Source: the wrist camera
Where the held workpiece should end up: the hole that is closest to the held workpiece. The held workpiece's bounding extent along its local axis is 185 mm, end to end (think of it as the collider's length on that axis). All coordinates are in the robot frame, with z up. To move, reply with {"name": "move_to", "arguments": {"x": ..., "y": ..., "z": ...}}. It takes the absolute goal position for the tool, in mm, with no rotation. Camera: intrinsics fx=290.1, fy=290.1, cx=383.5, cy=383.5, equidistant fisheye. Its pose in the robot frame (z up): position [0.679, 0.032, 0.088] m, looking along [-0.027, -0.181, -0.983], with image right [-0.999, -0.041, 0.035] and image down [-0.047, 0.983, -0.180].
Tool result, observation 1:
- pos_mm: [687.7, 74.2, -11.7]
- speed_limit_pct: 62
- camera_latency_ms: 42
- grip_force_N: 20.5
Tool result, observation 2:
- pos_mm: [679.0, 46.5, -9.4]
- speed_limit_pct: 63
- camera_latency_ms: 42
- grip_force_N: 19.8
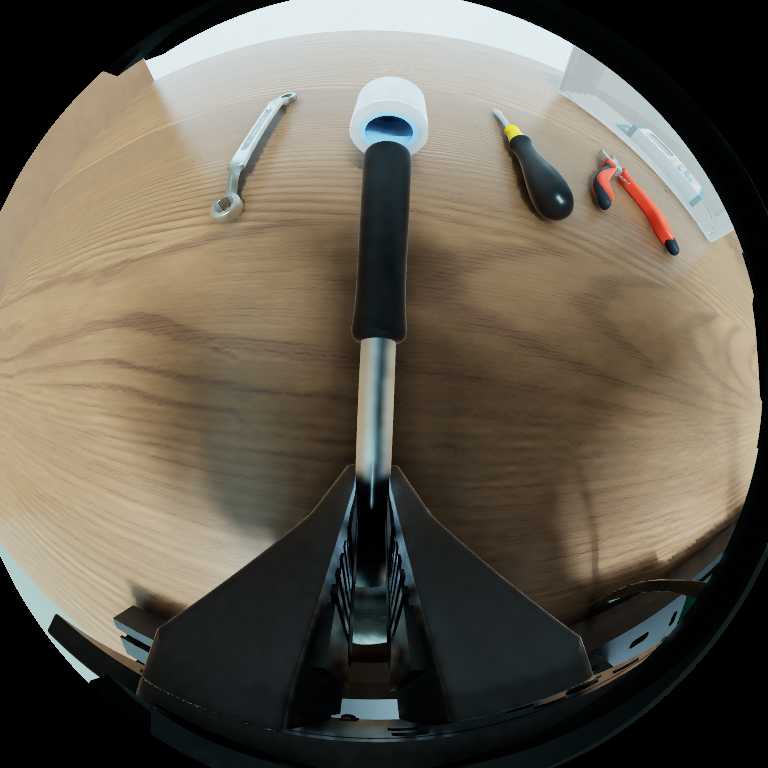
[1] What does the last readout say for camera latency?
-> 42 ms

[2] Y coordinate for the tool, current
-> 46.5 mm
